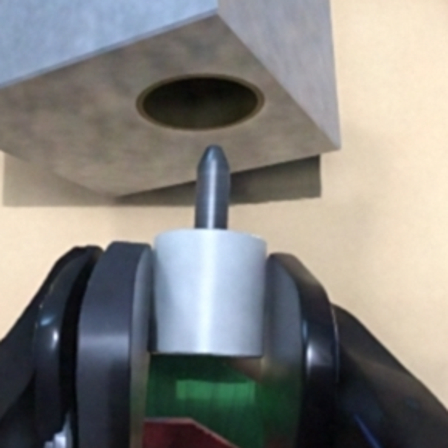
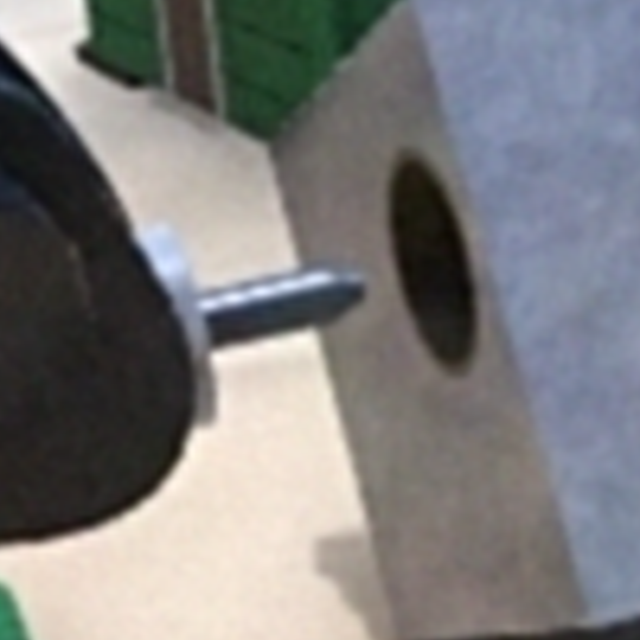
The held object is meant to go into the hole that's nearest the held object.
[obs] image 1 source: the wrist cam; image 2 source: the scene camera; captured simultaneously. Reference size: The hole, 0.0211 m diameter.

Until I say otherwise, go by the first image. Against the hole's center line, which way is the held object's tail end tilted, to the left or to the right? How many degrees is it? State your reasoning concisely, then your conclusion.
Leading end at [214, 146]
30 mm back along its center line: [206, 312]
If it were straight, that would be at [220, 311]
The difference has a component of 13.7 px to the left
At about 5.81 px/mm, that's 13.7 / 5.81 = 2.4 mm
Its tail end leans asin(2.4 / 30) = 5° that way, so its leading end points to the right
Answer: 5° left

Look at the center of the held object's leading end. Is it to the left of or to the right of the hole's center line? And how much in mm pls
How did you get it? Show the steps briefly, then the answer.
Leading end at [214, 146], hole at [200, 105]
Gap along the axis ≈ 8.2 mm
Pushed straight in, it lands at [213, 104]
Its miss has a component of 12.9 px to the right
Scale that way ≈ 5.45 px/mm
Offset = 12.9 / 5.45 = 2.4 mm
Answer: 2.4 mm right

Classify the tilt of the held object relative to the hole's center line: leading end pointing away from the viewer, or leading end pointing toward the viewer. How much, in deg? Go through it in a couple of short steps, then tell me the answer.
Leading end at [214, 146]
30 mm back along its center line: [206, 312]
If it were straight, that would be at [220, 311]
The difference has a component of 0.7 px away from the viewer
At about 0.7 px/mm, that's 0.7 / 0.7 = 1.0 mm
Its tail end leans asin(1.0 / 30) = 2° that way, so its leading end points toward the viewer
Answer: 2° toward

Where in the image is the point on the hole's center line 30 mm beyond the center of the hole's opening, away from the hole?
[205, 265]

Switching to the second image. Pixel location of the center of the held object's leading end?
[362, 287]

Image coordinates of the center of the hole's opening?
[430, 263]

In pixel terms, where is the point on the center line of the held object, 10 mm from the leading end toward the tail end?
[264, 309]

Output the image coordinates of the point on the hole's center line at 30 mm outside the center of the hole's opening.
[143, 326]

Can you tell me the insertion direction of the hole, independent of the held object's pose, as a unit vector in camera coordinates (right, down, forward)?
[0.96, -0.19, 0.19]

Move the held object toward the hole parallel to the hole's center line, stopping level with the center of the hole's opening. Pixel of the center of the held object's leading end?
[440, 270]
